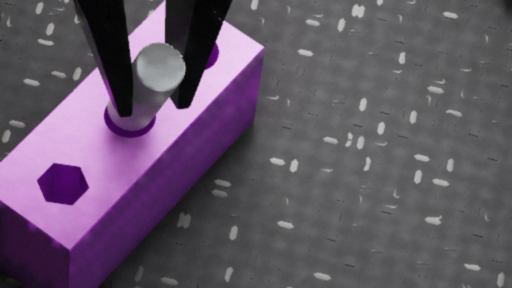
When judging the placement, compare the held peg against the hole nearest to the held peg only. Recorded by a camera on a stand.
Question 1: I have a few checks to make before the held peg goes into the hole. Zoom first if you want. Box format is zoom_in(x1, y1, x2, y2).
zoom_in(30, 0, 230, 200)
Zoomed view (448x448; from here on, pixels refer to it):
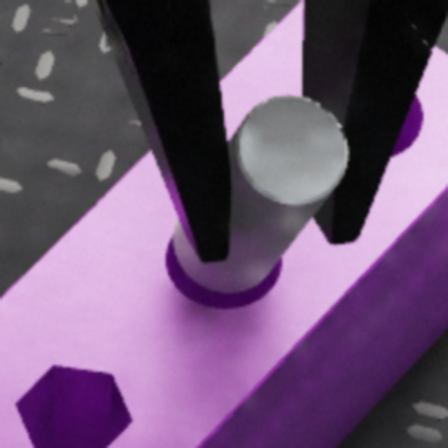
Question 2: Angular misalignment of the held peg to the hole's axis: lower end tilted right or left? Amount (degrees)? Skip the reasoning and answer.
Left, 10°
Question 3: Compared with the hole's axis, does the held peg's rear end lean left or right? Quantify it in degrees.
Right, 10°
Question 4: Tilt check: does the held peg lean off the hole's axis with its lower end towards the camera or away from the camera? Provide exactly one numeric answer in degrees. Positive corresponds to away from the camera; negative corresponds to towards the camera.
18
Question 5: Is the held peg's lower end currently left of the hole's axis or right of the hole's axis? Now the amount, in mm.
Right, 0.1 mm
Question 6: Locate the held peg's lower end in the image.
(225, 242)
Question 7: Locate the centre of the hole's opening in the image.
(223, 259)
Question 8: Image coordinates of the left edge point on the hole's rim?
(165, 256)
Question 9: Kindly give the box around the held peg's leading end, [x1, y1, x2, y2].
[172, 190, 277, 293]
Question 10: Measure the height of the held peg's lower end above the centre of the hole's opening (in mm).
4.6 mm
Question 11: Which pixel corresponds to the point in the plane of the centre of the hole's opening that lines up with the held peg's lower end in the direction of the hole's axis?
(224, 259)
